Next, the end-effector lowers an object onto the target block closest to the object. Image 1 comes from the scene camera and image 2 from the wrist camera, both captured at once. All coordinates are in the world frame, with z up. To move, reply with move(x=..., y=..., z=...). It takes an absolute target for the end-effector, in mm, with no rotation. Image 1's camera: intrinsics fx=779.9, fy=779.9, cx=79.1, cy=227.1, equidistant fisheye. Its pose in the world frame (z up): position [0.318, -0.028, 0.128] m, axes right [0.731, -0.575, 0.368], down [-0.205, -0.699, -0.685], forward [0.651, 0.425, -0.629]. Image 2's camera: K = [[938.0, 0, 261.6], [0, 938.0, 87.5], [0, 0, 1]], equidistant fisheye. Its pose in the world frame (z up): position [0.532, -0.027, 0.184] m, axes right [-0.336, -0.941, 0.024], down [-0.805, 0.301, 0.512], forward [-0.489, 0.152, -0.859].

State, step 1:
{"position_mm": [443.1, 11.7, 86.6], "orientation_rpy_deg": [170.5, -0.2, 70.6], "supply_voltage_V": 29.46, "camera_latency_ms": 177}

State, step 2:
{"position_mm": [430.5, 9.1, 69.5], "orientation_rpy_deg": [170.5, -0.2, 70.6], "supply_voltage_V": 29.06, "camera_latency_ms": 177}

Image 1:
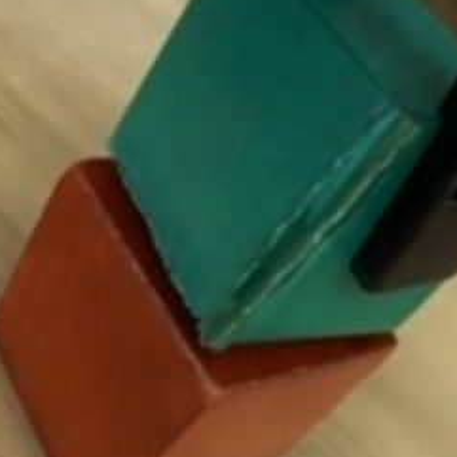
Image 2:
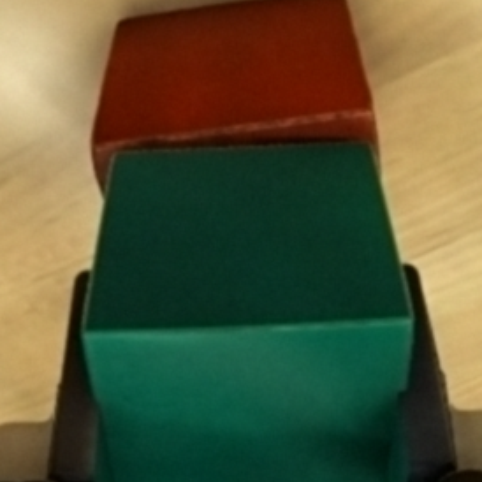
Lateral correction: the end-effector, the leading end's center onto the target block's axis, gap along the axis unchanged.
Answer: move(x=430.1, y=8.7, z=69.5)
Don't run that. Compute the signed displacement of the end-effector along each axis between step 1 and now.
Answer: [-12.6, -2.6, -17.1]
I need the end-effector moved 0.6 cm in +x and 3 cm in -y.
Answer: move(x=436.5, y=-20.9, z=69.5)
